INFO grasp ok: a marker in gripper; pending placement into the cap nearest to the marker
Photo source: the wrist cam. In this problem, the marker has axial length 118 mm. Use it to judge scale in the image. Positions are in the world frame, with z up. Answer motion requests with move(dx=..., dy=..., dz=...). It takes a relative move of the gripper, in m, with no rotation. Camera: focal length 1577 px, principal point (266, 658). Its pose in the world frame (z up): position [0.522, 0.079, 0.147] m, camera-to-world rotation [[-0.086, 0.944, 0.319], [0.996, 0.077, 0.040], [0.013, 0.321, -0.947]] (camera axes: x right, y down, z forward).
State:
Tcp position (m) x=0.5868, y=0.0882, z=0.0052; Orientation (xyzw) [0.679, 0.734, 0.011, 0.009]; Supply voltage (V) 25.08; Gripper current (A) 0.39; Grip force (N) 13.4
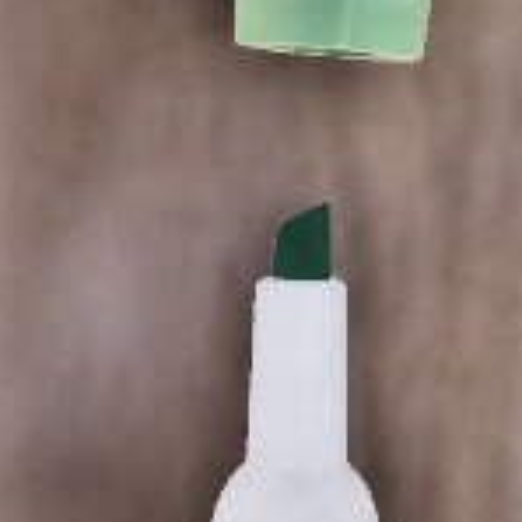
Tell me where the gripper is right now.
x=0.5868, y=0.0882, z=0.0052
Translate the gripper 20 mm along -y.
move(dx=0.0000, dy=-0.0200, dz=0.0000)
